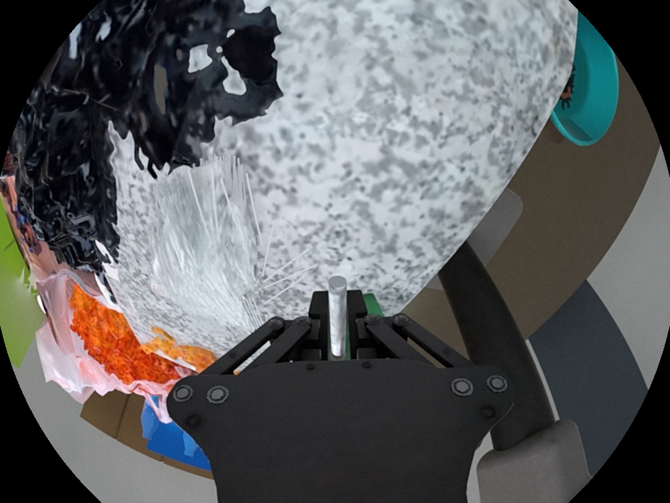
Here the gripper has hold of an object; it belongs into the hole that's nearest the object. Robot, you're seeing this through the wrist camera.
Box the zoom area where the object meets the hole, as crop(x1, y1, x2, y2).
crop(300, 290, 400, 390)
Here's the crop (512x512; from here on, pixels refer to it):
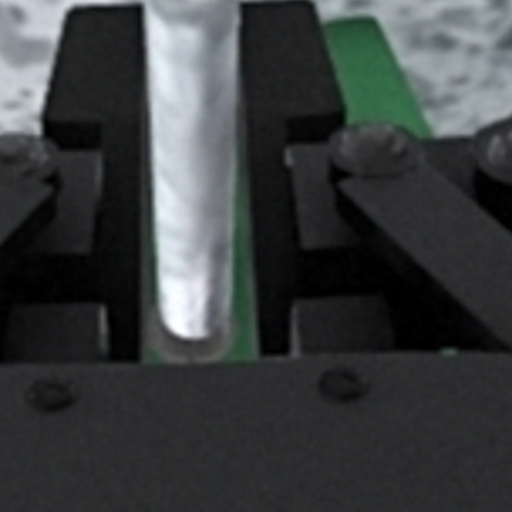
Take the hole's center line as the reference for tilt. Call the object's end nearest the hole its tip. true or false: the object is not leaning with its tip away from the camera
true
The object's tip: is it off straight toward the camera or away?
Toward, by 5°.
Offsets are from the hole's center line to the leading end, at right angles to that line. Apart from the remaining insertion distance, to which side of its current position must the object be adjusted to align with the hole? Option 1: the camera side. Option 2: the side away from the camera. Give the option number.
2
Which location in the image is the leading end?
[195, 308]
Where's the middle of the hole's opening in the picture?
[192, 327]
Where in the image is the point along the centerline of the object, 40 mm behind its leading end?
[192, 74]
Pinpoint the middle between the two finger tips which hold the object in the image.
[192, 53]
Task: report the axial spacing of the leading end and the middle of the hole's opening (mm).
9.0 mm
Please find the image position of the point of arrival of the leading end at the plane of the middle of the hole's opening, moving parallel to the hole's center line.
[195, 342]
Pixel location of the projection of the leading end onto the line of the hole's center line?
[191, 293]
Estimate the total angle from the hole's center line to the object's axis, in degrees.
5°
